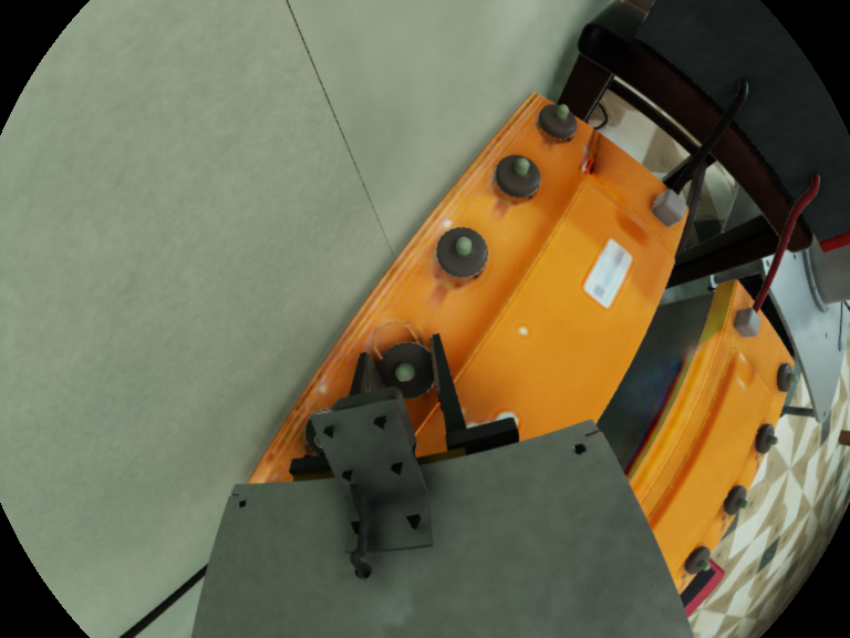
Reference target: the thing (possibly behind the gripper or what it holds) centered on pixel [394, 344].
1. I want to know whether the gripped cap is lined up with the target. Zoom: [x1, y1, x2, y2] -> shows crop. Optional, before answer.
[350, 270, 520, 440]
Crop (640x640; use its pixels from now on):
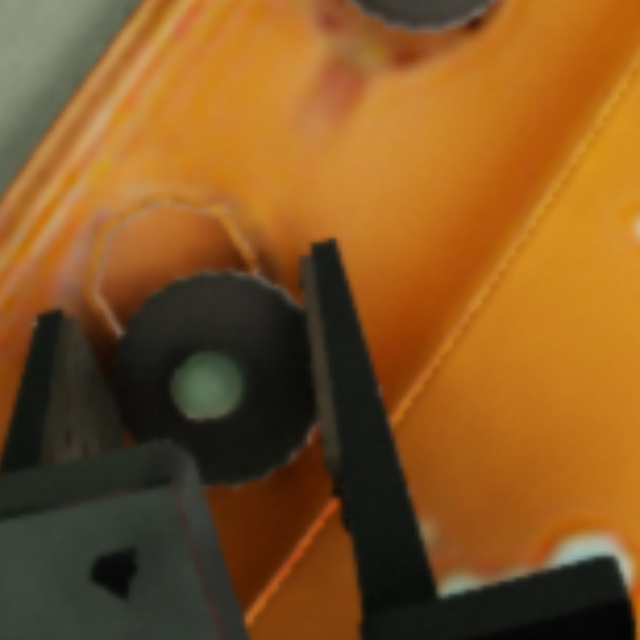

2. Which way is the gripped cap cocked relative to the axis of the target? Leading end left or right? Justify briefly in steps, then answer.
Leading end at (224, 376)
20 mm back along its center line: (204, 387)
If it were straight, that would be at (213, 383)
The difference has a component of 9.8 px left
At about 6.58 px/mm, that's 9.8 / 6.58 = 1.5 mm
Its back end leans asin(1.5 / 20) = 4° that way, so its leading end points right
=> right

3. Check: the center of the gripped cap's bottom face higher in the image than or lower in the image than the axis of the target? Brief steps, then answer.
Leading end at (224, 376), target at (169, 279)
Gap along the axis ≈ 3.7 mm
Pushed straight on, it lands at (226, 375)
Its miss has a component of 95.7 px toward the bottom of the picture
Scale that way ≈ 5.87 px/mm
Offset = 95.7 / 5.87 = 16.3 mm
=> lower
